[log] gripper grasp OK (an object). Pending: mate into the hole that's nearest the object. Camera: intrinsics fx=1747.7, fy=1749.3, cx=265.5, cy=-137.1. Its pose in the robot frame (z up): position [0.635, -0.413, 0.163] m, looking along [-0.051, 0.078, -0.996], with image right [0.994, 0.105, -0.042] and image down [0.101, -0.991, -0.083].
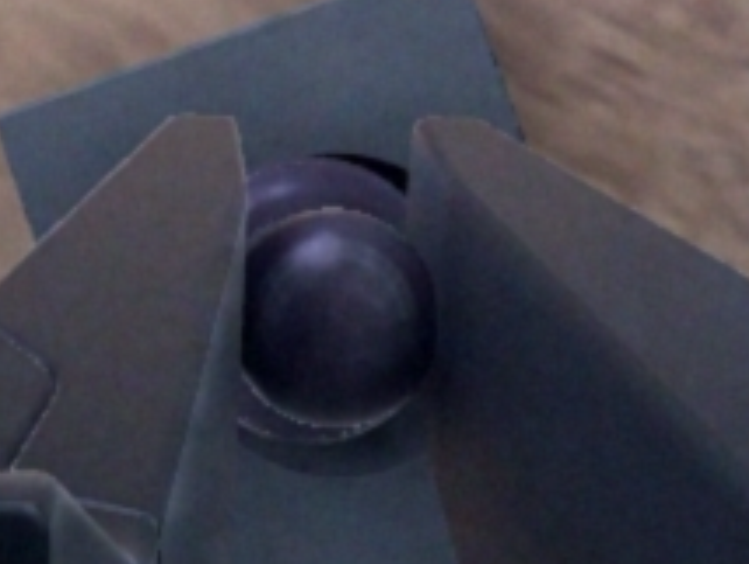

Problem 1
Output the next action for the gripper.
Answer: Tilt the object's back end 4° left and 7° toward the bottom of the picture, pivoting on its leading end. Shift the object 2.0 mm right and 1.4 mm toward the bottom of the picture. Then slide it straight in.
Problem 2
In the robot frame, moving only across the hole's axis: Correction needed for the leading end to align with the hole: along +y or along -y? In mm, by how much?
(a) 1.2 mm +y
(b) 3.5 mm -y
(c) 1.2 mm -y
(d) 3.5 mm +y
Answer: c
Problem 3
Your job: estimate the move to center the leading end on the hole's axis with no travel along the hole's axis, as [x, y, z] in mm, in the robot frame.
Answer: [2.1, -1.2, 0.0]
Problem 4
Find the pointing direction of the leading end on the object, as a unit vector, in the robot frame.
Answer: [-0.06, -0.12, -0.99]
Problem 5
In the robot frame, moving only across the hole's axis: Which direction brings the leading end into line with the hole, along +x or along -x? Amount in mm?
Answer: 2.1 mm +x
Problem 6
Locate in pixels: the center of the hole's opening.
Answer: x=336, y=314
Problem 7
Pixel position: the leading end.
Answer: x=308, y=297
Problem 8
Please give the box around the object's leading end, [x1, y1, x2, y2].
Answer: [169, 156, 447, 442]
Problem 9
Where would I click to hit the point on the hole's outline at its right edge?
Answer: x=496, y=315
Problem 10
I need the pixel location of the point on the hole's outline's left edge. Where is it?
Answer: x=177, y=312
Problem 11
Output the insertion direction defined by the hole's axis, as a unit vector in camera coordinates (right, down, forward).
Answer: [0.04, 0.08, 1.00]
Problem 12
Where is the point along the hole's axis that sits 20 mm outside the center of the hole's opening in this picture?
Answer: x=335, y=370
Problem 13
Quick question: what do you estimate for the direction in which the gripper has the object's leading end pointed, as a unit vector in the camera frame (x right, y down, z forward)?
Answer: [-0.03, 0.20, 0.98]
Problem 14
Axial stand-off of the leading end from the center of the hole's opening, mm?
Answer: Hard to tell from nearly end-on: roughly 0 to 6 mm. A side view would settle it.
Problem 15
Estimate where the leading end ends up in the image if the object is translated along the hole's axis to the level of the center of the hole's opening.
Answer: x=308, y=294
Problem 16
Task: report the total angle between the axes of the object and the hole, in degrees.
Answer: 8
